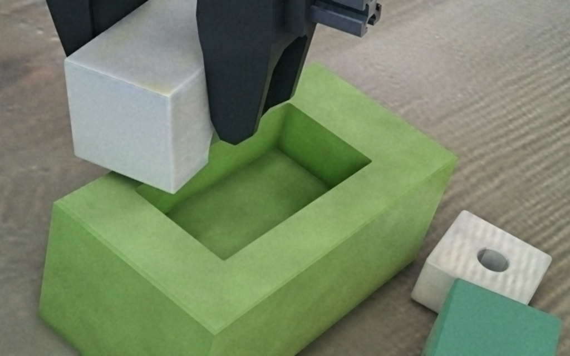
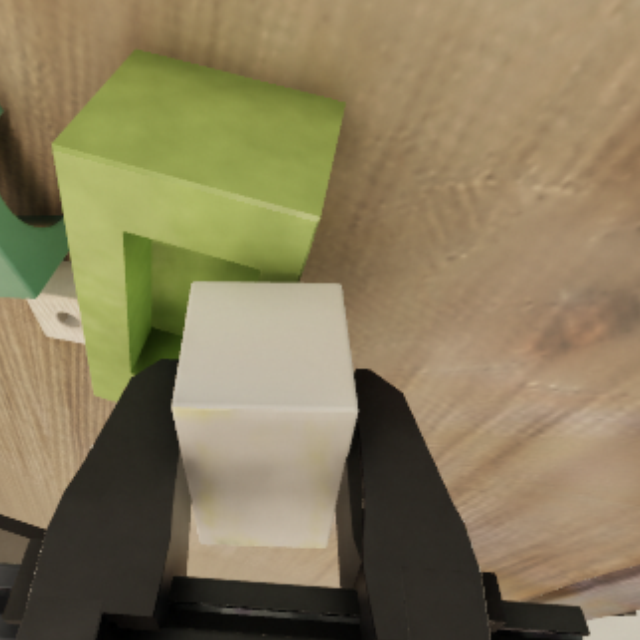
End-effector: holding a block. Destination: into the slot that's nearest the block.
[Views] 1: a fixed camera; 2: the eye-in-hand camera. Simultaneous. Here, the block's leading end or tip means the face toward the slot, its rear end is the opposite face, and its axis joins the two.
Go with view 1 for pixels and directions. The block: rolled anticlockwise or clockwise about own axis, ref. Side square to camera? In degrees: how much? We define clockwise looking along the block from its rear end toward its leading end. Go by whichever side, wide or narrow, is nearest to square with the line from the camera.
35 degrees clockwise
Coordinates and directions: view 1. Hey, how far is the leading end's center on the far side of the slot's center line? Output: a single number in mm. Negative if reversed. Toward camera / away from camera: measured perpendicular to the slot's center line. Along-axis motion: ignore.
9.1
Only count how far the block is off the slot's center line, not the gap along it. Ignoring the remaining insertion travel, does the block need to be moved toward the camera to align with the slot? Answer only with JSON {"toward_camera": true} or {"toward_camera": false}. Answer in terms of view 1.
{"toward_camera": true}
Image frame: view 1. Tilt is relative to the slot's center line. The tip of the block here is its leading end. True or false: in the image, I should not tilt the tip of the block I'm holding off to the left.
False
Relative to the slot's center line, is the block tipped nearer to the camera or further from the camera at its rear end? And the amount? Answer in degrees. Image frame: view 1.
2 degrees further
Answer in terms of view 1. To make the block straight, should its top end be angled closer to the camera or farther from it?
It should be angled closer to the camera.
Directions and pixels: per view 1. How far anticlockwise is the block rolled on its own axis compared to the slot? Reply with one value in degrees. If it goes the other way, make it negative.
9
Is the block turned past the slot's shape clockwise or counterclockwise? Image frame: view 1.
counterclockwise
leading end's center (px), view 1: [192, 116]
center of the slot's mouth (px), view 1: [259, 174]
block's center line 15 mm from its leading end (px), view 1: [190, 67]
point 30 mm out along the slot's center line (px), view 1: [284, 84]
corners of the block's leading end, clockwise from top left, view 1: [73, 157], [207, 49], [299, 79], [173, 196]
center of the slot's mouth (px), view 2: [184, 330]
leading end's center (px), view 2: [265, 368]
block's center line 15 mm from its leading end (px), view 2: [264, 427]
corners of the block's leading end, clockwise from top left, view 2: [191, 278], [341, 281], [319, 434], [210, 431]
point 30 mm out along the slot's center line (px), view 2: [139, 443]
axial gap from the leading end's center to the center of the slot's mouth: 6.1 mm
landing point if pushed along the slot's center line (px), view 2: [270, 347]
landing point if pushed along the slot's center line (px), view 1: [188, 134]
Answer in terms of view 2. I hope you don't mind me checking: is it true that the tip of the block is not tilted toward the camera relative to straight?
Yes
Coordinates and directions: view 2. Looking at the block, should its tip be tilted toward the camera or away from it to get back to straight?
toward
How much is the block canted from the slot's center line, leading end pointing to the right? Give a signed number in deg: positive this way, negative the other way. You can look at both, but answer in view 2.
-11
